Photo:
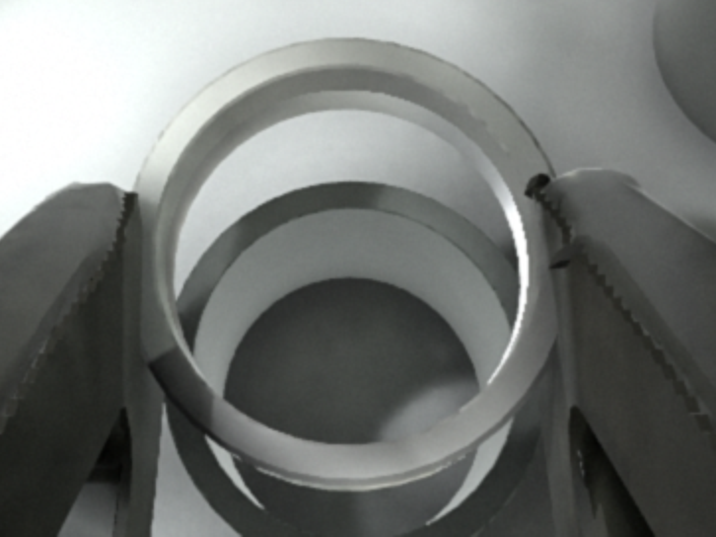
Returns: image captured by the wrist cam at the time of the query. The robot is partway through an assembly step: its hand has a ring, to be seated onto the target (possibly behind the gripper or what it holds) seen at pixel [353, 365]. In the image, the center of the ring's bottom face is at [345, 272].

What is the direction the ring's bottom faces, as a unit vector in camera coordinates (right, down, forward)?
[0.07, 0.37, 0.92]

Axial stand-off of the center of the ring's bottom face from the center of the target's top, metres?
Unclear when looking along the axis: about 0.003 to 0.014 m. A side view would help.

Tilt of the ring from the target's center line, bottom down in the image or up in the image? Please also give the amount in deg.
Up, 1 degree

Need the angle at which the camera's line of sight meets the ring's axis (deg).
12 degrees

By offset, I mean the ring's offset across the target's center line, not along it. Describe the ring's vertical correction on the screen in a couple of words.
Move it down

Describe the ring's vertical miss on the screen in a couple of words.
Too far up

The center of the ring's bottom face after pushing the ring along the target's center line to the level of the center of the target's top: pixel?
[345, 293]

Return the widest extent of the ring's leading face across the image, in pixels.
413 px

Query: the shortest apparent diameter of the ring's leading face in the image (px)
406 px
